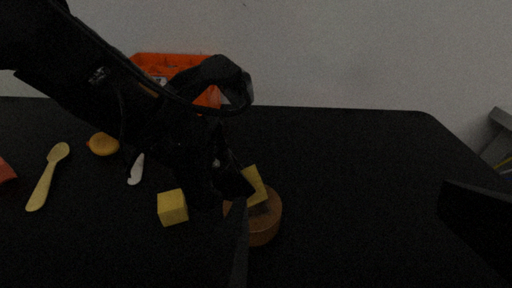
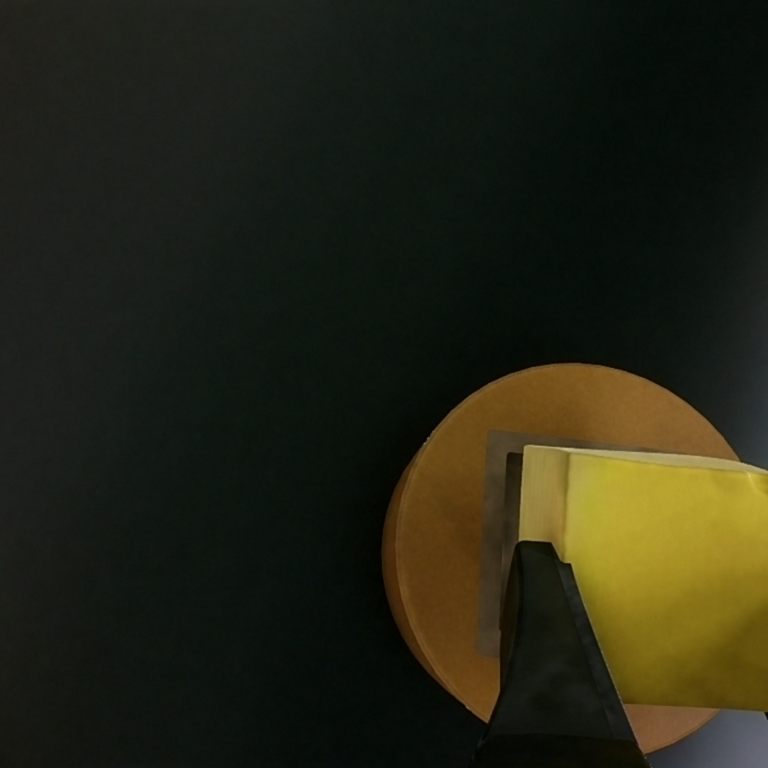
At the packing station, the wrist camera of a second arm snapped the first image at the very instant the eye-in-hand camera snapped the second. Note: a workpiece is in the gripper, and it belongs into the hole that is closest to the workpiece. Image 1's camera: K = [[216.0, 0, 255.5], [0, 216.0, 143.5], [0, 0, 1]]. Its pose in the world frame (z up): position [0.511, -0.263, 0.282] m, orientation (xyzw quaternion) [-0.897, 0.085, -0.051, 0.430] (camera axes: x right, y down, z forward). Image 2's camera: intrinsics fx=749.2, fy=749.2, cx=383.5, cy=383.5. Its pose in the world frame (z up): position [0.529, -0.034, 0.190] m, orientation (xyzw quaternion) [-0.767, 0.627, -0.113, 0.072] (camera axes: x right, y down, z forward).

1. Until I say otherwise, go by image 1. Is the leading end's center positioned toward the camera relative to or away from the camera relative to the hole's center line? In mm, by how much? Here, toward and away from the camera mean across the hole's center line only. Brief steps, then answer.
Image 1: leading end at (252, 194), hole at (252, 204)
Image 2: leading end at (609, 542), hole at (588, 548)
Let g be the gap along the axis, d the offset away from image 1's camera, and s the offset to the right in image 1
s ≈ -0.5 mm
In image 1 it looks 12.1 mm out along the axis: 0.58 g + 0.81 d = 12.1
In image 2 it looks 3.9 mm out along the axis: 0.34 g - 0.83 d + 0.45 s = 3.9
Solving: g = 17.7 mm, d = 2.3 mm
Answer: 2.3 mm away
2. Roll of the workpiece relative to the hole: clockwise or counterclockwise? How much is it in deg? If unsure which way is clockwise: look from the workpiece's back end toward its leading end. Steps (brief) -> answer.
Across its leading end, its midline runs from (240, 200) to (264, 189)
Matched to the hole, that would run from (240, 199) to (264, 189)
So it's rolled about 2° counterclockwise
Answer: 2° counterclockwise
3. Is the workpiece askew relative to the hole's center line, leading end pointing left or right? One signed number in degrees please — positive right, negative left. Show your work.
Leading end at (252, 194)
10 mm back along its center line: (250, 189)
If it were straight, that would be at (252, 189)
The difference has a component of 1.9 px left
At about 0.77 px/mm, that's 1.9 / 0.77 = 2.5 mm
Its back end leans asin(2.5 / 10) = 14° that way, so its leading end points right
Answer: 14
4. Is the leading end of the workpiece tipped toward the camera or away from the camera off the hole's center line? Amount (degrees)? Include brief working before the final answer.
Leading end at (252, 194)
10 mm back along its center line: (250, 189)
If it were straight, that would be at (252, 189)
The difference has a component of 0.0 px away from the camera
At about 0.61 px/mm, that's 0.0 / 0.61 = 0.0 mm
Its back end leans asin(0.0 / 10) = 0° that way
Answer: 0°
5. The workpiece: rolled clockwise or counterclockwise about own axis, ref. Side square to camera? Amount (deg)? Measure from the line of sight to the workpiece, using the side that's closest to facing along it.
2° counterclockwise
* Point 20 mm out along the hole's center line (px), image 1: (252, 194)
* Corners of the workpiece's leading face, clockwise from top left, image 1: (236, 191), (259, 181), (268, 198), (243, 209)
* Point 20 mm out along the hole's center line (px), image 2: (626, 544)
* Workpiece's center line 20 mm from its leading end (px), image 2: (645, 565)
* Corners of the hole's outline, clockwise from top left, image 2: (505, 452), (671, 467), (675, 649), (498, 635)
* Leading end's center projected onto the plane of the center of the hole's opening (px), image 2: (578, 546)
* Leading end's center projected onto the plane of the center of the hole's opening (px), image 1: (252, 202)
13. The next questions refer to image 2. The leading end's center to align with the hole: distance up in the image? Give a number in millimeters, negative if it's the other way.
-0.7
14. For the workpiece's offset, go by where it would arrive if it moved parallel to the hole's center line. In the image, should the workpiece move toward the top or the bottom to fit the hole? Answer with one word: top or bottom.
bottom
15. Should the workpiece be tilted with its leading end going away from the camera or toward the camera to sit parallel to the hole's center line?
Toward
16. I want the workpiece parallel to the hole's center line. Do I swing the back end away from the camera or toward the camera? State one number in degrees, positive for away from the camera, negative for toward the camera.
7
